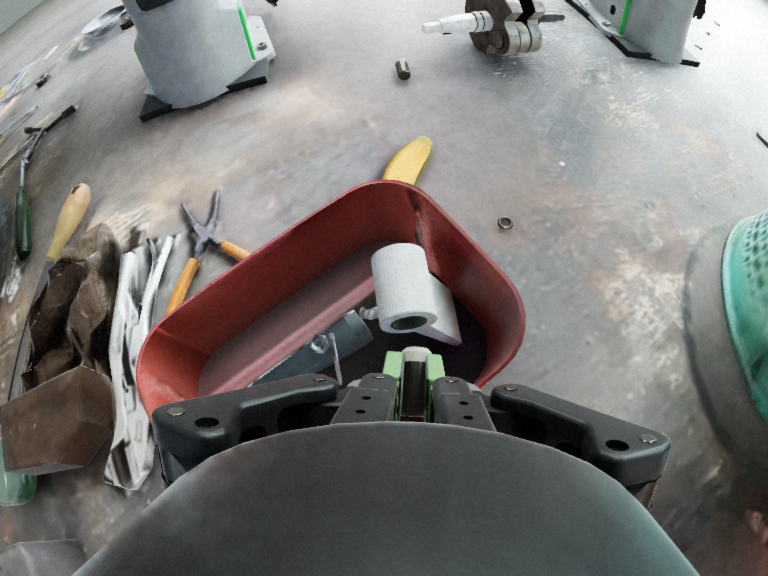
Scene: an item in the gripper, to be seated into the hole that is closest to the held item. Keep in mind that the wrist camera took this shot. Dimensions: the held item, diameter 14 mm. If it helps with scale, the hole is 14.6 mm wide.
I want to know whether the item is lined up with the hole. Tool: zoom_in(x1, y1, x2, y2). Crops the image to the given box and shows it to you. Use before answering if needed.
zoom_in(360, 280, 520, 440)
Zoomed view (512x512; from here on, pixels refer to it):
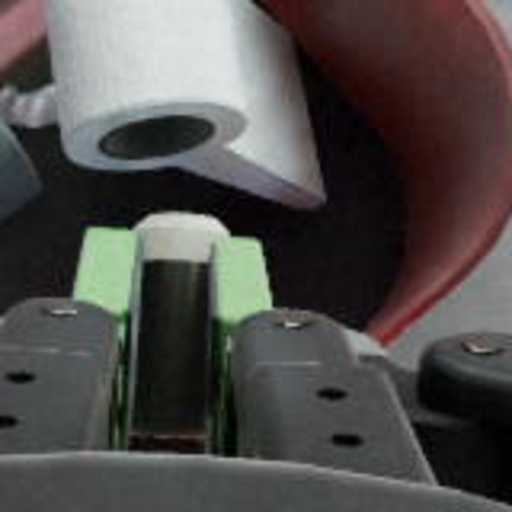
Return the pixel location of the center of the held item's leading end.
[182, 220]
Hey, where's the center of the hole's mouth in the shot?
[156, 138]
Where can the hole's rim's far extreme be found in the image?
[159, 155]
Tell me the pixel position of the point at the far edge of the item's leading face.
[184, 228]
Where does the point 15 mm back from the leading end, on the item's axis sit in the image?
[175, 328]
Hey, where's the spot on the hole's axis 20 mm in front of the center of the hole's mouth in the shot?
[178, 273]
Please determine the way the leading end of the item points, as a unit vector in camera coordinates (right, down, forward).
[0.07, -0.94, 0.33]
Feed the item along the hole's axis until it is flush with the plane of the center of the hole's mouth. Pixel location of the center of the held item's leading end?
[167, 132]
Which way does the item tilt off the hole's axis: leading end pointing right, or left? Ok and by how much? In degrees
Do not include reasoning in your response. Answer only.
12° right
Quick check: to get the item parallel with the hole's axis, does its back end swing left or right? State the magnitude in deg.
12° right
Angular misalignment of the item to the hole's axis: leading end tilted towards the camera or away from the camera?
towards
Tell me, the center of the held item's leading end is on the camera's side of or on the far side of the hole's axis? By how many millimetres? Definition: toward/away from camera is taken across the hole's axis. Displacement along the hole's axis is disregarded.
1.8 mm to the camera's side
